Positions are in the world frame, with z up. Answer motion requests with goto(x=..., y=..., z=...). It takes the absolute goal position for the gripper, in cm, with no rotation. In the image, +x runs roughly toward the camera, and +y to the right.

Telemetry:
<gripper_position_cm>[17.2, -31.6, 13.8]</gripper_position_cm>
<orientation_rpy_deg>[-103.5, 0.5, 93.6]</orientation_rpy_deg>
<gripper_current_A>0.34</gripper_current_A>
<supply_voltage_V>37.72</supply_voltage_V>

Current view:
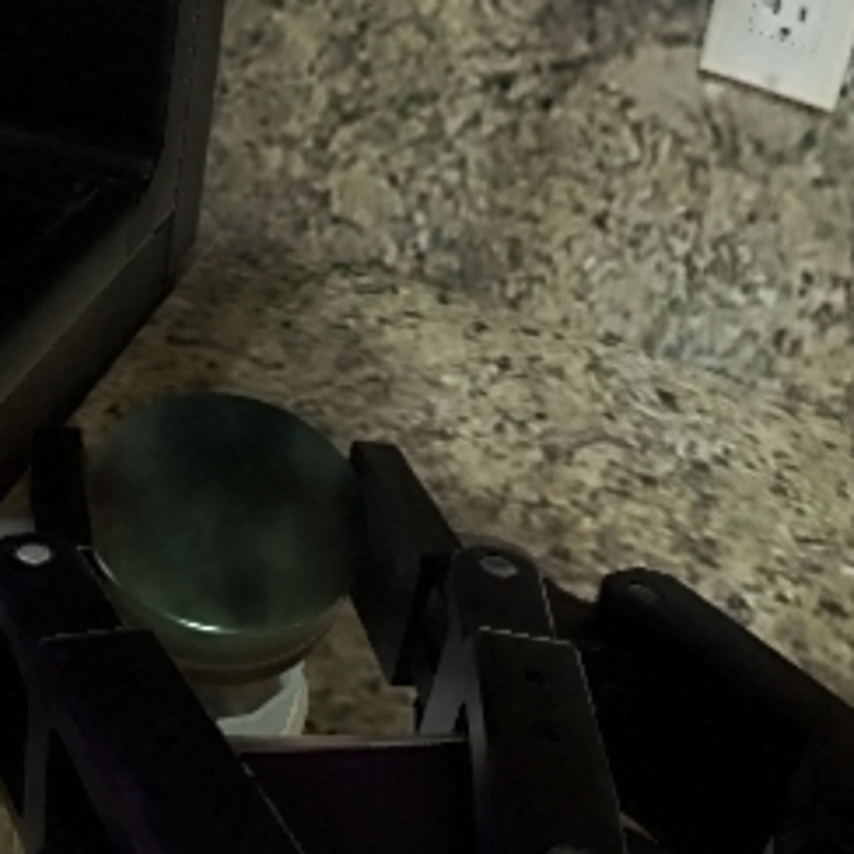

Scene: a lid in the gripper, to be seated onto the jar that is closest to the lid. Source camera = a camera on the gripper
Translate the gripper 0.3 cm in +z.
goto(x=17.2, y=-31.6, z=14.1)
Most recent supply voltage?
37.72 V
